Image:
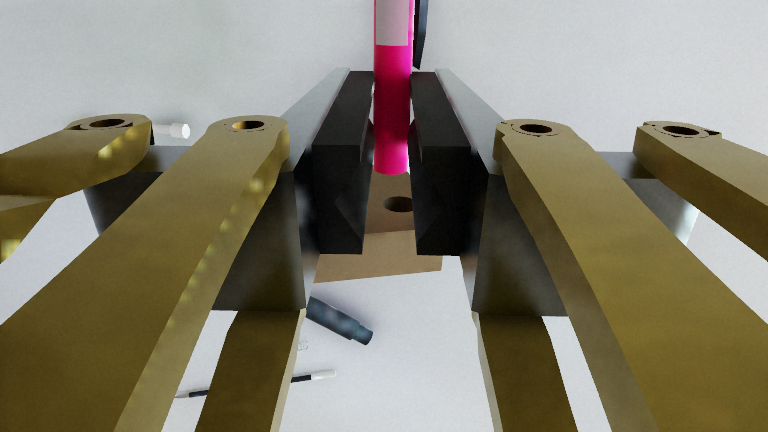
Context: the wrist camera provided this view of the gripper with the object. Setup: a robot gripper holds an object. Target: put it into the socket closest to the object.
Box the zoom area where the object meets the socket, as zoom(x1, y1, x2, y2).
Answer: zoom(260, 10, 520, 270)
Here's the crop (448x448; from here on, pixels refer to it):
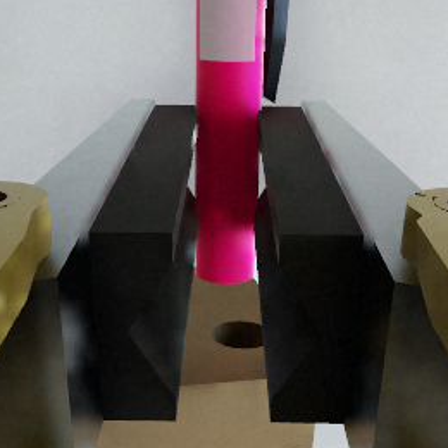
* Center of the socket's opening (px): (242, 334)
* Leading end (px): (225, 273)
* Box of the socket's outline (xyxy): [211, 321, 272, 348]
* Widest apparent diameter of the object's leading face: 59 px
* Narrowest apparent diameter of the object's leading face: 21 px
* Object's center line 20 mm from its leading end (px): (227, 163)
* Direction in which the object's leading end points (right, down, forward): [-0.01, 0.89, 0.46]
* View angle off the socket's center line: 64 deg
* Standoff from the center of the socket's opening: 16 mm
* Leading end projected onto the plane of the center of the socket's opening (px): (222, 348)
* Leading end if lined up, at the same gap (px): (245, 261)
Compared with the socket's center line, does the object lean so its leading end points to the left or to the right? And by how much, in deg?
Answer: 1 deg right
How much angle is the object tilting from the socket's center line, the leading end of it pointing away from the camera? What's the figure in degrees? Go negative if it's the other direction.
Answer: -1
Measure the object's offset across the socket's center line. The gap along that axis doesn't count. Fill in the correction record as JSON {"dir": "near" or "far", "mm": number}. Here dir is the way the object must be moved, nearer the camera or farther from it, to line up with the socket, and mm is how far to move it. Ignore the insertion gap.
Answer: {"dir": "far", "mm": 6}
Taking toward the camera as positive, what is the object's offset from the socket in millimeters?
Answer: 6 mm
